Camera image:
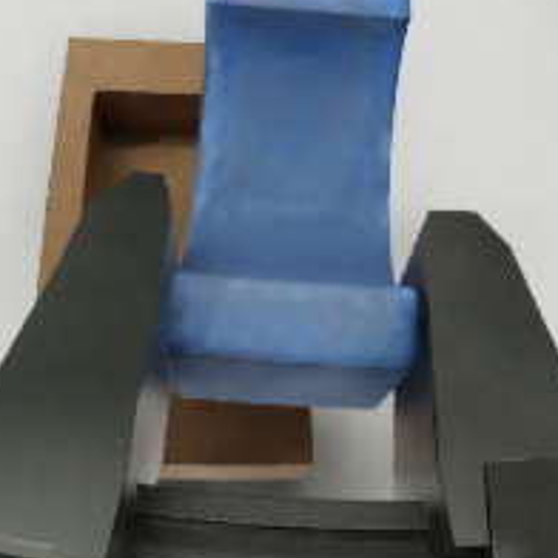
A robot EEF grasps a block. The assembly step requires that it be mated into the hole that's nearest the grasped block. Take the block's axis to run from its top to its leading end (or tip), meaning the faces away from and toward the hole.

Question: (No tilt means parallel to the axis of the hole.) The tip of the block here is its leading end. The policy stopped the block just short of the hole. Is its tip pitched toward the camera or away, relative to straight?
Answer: Its tip is pitched away from the camera.
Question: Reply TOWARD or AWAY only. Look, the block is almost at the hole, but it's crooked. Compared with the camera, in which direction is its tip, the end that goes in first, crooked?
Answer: AWAY
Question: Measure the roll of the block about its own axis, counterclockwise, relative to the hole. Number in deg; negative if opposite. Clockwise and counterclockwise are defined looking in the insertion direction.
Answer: -5
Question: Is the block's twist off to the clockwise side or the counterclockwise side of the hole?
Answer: clockwise
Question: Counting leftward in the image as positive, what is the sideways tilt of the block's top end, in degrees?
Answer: 2°
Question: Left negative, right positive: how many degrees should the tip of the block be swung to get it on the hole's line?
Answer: -2°
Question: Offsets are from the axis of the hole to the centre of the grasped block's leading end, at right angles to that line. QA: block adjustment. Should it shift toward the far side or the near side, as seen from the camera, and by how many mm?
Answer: Far side, 7.1 mm
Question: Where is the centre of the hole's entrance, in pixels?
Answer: (161, 230)
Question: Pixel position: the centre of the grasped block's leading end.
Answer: (288, 219)
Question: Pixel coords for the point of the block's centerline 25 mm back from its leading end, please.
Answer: (299, 149)
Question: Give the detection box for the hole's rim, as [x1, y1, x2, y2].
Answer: [67, 89, 247, 392]
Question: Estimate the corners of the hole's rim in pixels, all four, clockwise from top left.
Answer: (93, 89), (243, 95), (247, 392), (67, 385)
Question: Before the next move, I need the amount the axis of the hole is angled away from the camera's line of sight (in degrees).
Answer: 23 degrees
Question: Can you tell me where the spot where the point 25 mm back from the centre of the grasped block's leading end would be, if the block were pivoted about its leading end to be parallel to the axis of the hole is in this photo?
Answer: (306, 142)
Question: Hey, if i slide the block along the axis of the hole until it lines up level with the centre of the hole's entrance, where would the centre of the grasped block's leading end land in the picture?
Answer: (275, 274)
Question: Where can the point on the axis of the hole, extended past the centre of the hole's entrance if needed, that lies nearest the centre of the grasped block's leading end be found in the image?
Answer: (157, 169)
